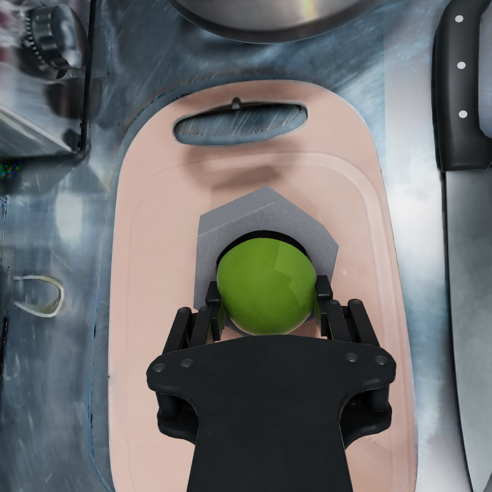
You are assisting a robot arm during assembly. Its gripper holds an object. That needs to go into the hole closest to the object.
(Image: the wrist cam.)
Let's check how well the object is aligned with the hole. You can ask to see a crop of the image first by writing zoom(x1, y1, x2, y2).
zoom(140, 170, 320, 350)
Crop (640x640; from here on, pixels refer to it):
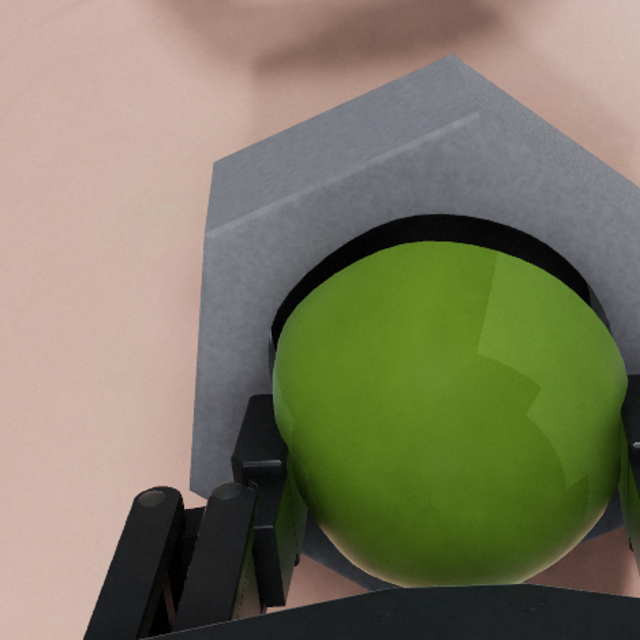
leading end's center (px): (450, 404)
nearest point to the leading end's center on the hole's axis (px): (447, 402)
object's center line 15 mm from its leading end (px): (444, 463)

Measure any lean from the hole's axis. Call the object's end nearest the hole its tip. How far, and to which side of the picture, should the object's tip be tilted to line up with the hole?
11° to the left

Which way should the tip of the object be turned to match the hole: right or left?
Left

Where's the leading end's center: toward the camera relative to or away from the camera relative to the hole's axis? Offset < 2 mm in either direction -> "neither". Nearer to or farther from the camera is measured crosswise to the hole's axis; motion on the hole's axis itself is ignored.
neither

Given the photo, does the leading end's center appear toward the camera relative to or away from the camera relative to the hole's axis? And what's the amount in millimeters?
0.5 mm away

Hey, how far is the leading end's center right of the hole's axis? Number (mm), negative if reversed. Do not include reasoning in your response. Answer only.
0.4
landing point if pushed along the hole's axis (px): (445, 386)
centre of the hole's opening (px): (442, 383)
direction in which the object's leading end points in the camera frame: [0.11, -0.47, 0.88]

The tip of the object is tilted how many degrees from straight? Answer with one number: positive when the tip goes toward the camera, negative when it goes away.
+3°

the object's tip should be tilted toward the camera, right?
no
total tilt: 11 degrees
